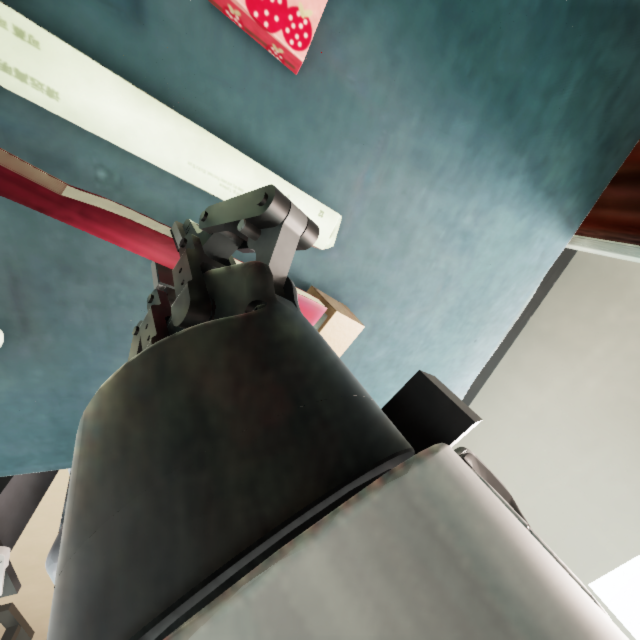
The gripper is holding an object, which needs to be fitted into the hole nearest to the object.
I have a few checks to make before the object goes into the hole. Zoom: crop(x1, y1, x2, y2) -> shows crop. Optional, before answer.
crop(290, 280, 390, 380)
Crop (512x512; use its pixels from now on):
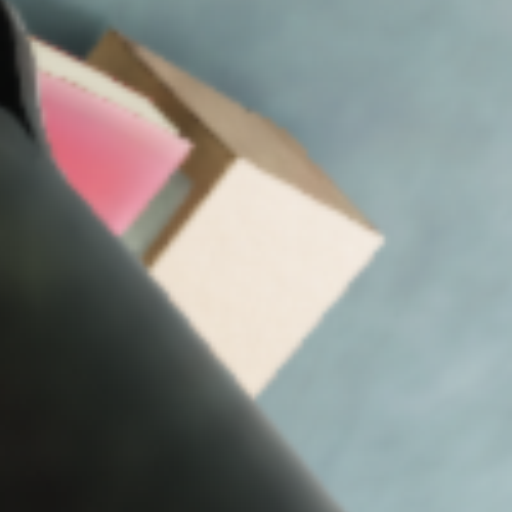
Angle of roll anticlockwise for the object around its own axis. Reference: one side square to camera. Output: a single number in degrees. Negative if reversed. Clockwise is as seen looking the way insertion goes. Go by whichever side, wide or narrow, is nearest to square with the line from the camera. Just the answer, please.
-19
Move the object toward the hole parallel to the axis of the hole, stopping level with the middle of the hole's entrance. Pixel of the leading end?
(153, 193)
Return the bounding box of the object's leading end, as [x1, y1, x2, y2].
[58, 97, 194, 262]
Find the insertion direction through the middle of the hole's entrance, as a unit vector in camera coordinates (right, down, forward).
[0.64, 0.30, 0.70]
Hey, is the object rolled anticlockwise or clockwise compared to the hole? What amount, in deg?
clockwise, 1°
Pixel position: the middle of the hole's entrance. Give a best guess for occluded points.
(111, 226)
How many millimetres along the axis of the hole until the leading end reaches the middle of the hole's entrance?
9.8 mm
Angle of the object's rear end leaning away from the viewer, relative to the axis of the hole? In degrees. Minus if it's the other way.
-4
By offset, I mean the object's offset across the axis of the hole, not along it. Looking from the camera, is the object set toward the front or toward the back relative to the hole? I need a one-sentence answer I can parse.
It is set toward the front.
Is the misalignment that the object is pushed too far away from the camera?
No
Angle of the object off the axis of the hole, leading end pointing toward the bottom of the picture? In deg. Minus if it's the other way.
-1
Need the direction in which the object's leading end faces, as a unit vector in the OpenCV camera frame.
[0.60, 0.27, 0.75]
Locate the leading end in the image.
(124, 179)
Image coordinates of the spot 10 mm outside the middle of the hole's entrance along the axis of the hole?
(80, 213)
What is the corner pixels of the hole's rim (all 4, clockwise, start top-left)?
(133, 141), (180, 193), (87, 313), (46, 256)
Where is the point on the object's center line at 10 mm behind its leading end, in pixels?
(94, 165)
